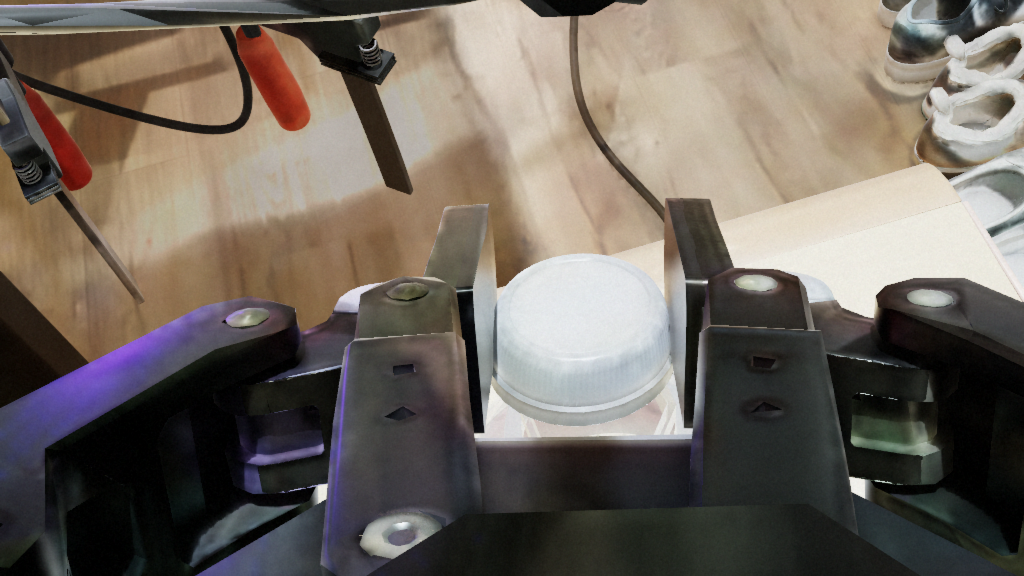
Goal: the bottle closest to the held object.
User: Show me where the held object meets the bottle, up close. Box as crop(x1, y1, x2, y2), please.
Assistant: crop(440, 170, 830, 560)
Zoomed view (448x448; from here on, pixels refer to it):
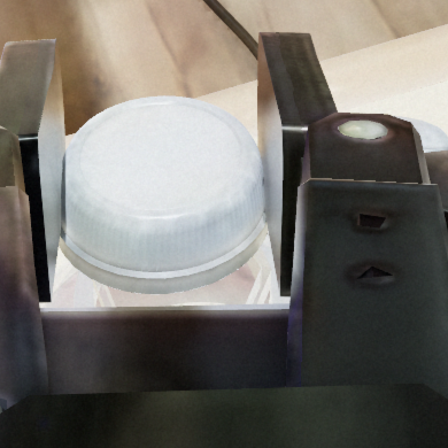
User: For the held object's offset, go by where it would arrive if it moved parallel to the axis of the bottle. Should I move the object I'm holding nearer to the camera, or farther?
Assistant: I should move it nearer.
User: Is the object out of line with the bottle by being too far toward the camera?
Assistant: No
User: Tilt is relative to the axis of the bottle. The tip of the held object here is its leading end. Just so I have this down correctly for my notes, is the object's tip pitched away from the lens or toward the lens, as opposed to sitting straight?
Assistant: Toward
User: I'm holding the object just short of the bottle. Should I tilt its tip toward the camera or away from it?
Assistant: Away from the camera.
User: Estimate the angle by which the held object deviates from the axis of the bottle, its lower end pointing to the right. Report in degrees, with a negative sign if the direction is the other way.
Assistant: -3
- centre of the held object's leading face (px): (161, 215)
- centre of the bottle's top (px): (179, 268)
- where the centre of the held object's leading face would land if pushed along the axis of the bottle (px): (163, 230)
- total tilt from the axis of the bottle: 18°
